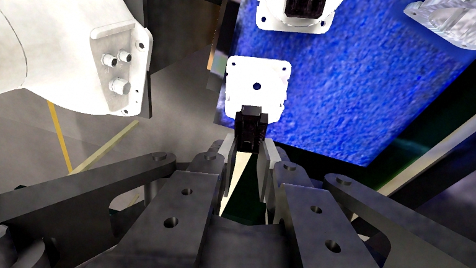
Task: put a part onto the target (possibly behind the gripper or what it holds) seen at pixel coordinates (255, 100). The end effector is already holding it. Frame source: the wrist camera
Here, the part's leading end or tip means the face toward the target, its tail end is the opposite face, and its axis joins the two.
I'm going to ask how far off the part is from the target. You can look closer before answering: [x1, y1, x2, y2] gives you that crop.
[190, 30, 340, 180]
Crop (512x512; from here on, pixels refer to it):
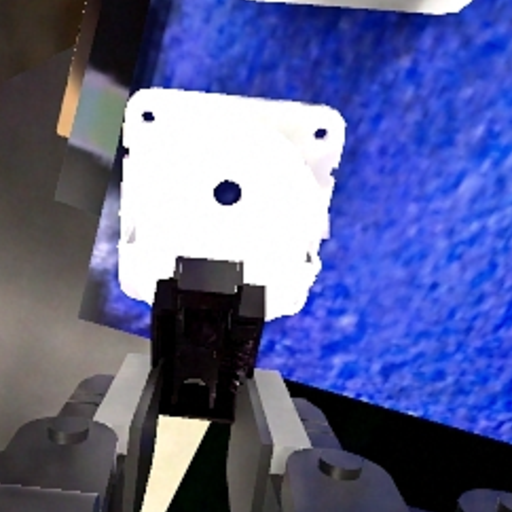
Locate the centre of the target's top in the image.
(221, 242)
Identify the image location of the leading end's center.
(205, 331)
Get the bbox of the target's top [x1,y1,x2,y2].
[118, 132, 329, 332]
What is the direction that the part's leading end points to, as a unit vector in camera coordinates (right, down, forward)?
[0.12, -0.76, 0.64]
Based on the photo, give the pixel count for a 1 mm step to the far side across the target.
4.8
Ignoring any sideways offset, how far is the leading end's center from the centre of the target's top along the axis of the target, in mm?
20.0 mm
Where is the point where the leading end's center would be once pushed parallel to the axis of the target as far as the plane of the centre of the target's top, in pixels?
(209, 281)
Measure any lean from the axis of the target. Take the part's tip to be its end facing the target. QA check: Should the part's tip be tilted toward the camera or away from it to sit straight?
The tip should be tilted 16° away from the camera.
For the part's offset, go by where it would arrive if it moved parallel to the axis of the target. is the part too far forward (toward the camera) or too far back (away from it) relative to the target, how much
too far back, 8.6 mm
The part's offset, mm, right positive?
-1.9 mm
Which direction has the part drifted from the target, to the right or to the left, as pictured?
It has drifted to the left.
